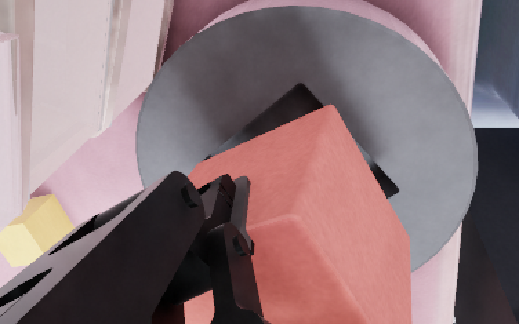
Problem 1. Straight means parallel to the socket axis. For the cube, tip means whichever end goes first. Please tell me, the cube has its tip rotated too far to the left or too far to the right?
Too far to the right.
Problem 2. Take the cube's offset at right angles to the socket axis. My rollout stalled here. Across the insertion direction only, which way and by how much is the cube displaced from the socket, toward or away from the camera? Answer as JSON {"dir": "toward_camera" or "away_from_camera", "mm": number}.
{"dir": "toward_camera", "mm": 10}
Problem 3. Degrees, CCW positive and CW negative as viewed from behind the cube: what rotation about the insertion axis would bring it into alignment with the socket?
11°
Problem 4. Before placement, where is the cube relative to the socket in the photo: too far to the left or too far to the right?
It's too far to the right.
